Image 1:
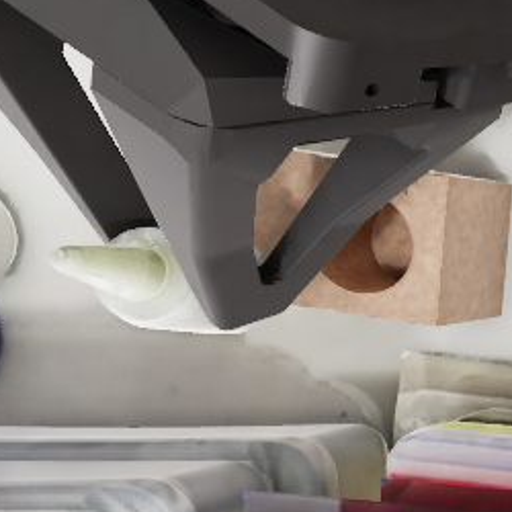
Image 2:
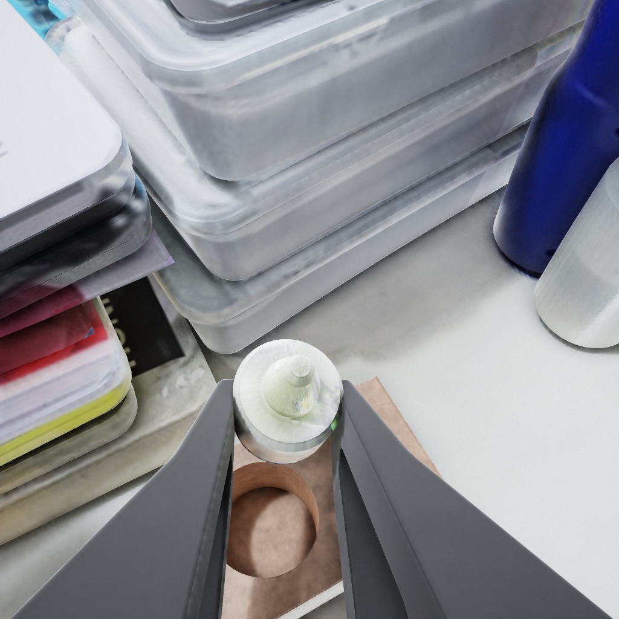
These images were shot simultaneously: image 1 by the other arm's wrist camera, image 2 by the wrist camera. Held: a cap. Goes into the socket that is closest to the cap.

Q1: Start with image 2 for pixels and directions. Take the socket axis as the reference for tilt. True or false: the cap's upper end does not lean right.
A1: false
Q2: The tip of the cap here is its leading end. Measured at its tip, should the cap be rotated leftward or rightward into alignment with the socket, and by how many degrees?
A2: Rightward, 4°
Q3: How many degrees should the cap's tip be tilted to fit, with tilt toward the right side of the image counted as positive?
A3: 4°
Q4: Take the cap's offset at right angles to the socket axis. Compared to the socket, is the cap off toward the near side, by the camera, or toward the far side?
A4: Toward the far side, 16.3 mm.
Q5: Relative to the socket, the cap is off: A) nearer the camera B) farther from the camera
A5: B
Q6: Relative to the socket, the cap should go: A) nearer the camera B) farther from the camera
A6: A
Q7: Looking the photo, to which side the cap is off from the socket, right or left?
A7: Right
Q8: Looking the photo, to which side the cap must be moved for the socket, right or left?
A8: Left
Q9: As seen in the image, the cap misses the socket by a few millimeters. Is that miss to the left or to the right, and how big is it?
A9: To the right, 7.1 mm
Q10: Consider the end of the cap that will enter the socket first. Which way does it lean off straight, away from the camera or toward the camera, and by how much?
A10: Away from the camera, 10°
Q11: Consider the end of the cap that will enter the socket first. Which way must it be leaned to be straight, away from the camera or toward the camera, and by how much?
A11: Toward the camera, 10°
